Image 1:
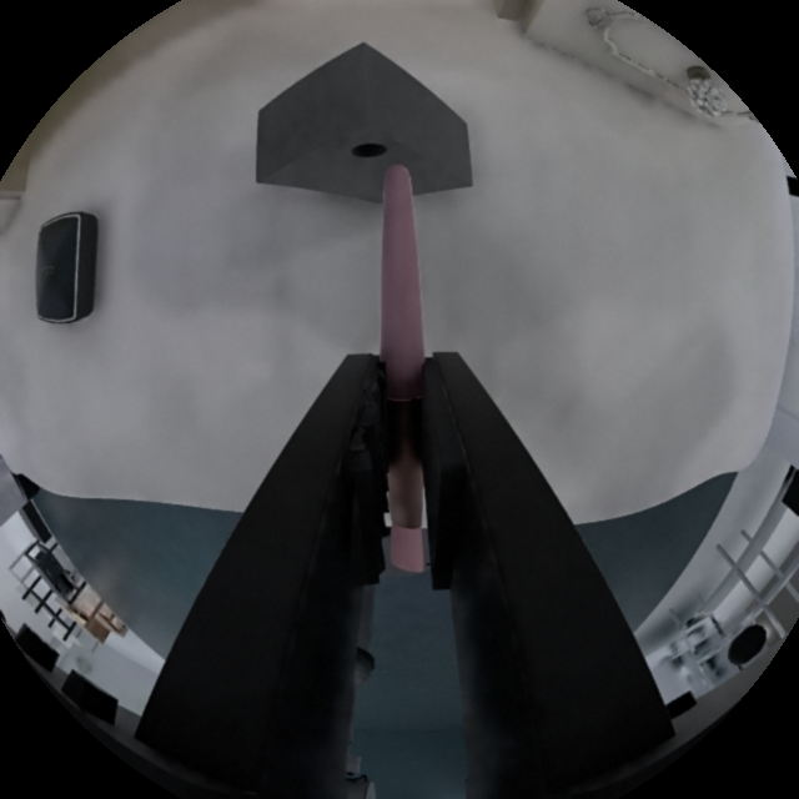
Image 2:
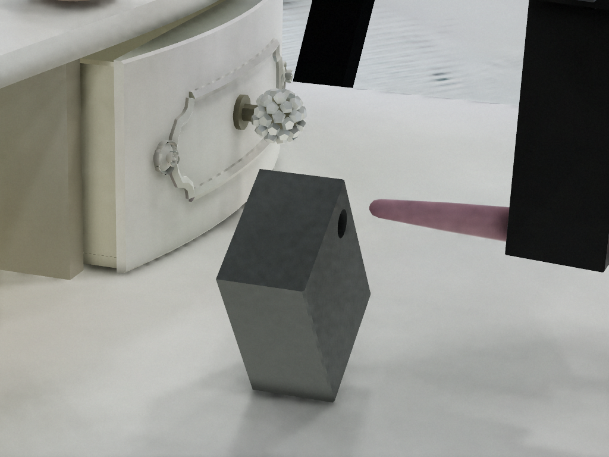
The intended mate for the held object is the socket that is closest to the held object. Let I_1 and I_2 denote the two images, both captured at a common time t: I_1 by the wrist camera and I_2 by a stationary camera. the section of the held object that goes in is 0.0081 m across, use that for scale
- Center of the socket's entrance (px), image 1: [369, 150]
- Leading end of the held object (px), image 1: [397, 166]
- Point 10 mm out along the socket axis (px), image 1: [370, 186]
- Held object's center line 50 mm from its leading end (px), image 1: [402, 376]
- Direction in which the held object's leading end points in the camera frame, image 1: [-0.03, -0.93, -0.35]
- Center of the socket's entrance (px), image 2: [342, 223]
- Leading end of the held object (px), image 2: [370, 207]
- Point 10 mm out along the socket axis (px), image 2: [374, 228]
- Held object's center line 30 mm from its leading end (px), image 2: [467, 219]
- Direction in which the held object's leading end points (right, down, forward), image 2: [-0.94, -0.12, 0.33]
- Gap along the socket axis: 6.6 mm
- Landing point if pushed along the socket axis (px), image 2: [349, 204]
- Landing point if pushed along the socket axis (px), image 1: [395, 142]
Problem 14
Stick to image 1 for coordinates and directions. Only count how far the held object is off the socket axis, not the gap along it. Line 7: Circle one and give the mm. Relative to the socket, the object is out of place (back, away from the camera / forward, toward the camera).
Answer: Forward, toward the camera, 4.3 mm
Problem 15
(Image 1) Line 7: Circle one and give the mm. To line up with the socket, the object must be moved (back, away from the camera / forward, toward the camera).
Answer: Back, away from the camera, 4.3 mm
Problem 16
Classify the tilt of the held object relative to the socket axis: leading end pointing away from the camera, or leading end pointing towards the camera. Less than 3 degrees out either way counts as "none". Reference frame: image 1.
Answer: none
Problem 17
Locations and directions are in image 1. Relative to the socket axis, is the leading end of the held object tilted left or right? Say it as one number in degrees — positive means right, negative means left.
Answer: +1.3
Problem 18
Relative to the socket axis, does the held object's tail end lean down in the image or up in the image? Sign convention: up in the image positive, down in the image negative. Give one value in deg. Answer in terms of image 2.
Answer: +0.1
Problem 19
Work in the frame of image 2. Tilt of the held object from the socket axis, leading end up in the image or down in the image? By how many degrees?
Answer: Down, 0.1 degrees
